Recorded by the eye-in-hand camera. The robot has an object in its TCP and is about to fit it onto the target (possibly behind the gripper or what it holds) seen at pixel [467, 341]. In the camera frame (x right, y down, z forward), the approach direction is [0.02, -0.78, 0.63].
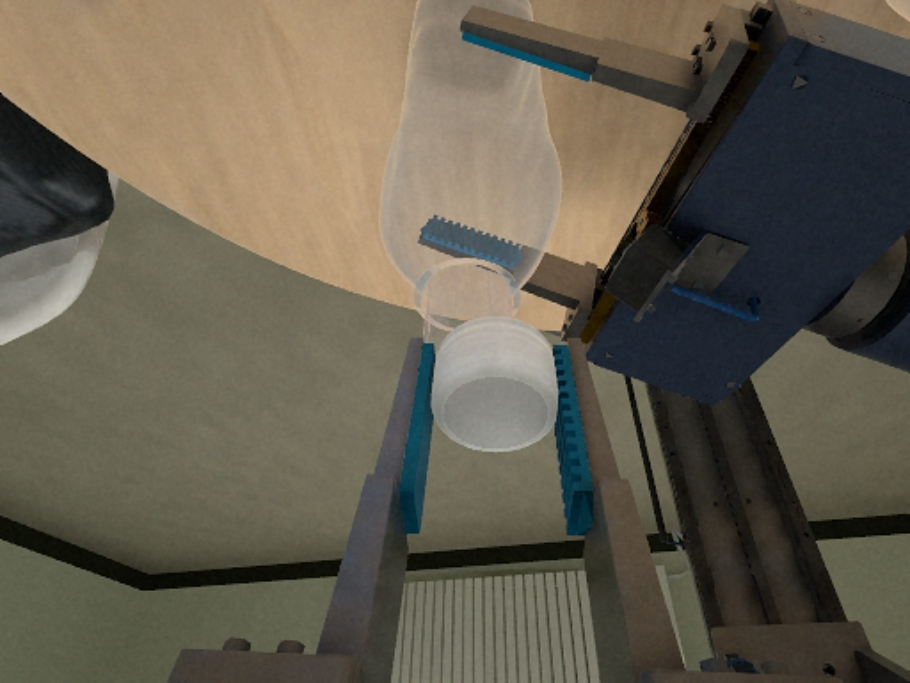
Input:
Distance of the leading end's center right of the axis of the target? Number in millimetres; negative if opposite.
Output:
8
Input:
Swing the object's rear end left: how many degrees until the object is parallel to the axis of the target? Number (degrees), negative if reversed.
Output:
-1
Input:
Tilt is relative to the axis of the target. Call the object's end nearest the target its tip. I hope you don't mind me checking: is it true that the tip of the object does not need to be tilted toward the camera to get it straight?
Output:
No
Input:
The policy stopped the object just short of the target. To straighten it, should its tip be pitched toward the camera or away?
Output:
Its tip should be pitched toward the camera.
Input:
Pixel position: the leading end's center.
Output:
(494, 358)
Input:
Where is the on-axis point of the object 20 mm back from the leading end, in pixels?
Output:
(495, 409)
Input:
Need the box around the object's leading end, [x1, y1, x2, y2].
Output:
[438, 313, 551, 397]
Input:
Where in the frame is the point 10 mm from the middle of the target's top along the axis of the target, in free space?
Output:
(466, 368)
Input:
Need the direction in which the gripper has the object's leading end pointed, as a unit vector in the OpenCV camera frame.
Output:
[0.05, -0.63, 0.77]
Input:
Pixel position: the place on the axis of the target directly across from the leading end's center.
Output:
(467, 360)
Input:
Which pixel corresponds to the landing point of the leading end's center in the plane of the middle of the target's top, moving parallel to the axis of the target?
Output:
(494, 338)
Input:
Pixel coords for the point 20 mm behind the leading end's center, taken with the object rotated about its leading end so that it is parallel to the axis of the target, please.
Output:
(496, 419)
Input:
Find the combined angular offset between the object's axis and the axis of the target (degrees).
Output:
12 degrees
